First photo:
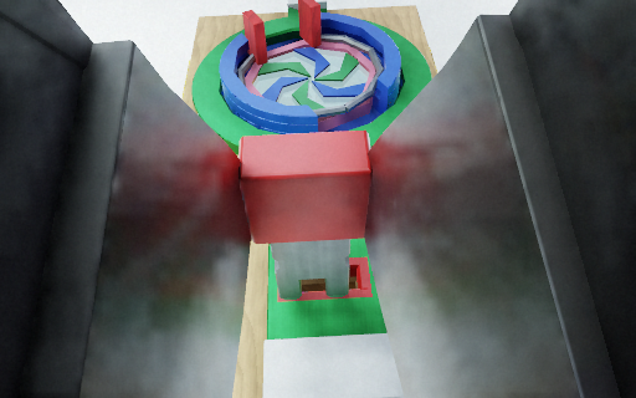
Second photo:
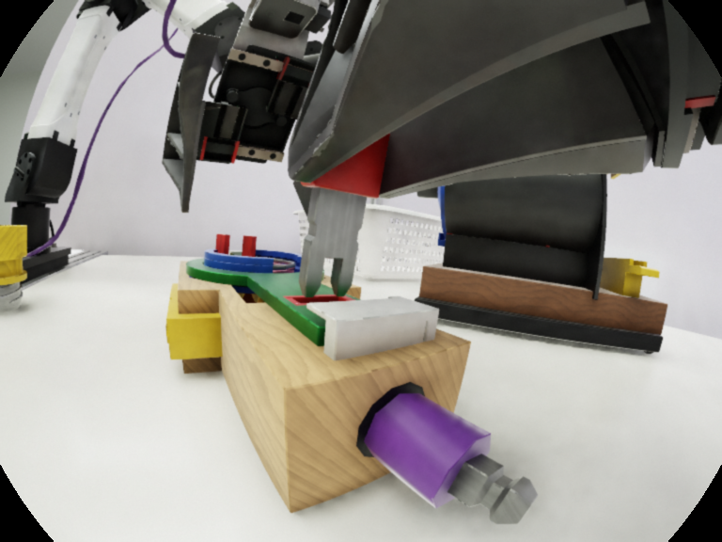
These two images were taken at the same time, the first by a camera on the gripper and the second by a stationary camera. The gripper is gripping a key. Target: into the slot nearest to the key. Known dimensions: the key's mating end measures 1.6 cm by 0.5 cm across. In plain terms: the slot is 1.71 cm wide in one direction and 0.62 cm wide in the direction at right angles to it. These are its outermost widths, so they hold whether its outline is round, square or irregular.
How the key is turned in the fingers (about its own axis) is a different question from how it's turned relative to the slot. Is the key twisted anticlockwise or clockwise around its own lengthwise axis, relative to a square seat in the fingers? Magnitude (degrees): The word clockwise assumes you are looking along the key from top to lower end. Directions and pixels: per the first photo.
0 deg

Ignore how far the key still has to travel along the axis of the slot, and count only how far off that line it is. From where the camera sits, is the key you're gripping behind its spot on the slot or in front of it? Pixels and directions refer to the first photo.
In front

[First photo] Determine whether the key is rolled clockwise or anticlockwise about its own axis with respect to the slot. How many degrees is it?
0 deg

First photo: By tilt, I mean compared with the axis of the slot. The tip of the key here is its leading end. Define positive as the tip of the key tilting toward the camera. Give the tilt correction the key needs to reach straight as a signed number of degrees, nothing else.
7

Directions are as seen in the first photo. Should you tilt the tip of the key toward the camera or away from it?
toward
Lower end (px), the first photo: (313, 294)
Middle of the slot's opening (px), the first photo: (323, 278)
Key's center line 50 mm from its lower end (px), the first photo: (305, 160)
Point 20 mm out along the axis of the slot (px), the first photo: (321, 227)
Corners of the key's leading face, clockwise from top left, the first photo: (283, 289), (343, 286), (344, 299), (284, 302)
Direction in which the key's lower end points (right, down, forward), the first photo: [0.02, 0.58, 0.81]
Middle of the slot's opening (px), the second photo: (321, 299)
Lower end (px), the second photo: (323, 296)
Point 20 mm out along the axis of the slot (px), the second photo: (326, 238)
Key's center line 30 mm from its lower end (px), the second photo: (339, 196)
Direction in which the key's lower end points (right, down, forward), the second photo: [-0.17, 0.96, 0.21]
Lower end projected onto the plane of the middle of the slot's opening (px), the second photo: (323, 304)
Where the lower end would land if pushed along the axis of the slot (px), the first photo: (314, 300)

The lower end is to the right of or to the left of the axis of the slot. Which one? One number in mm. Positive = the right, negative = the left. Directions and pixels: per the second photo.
0.7
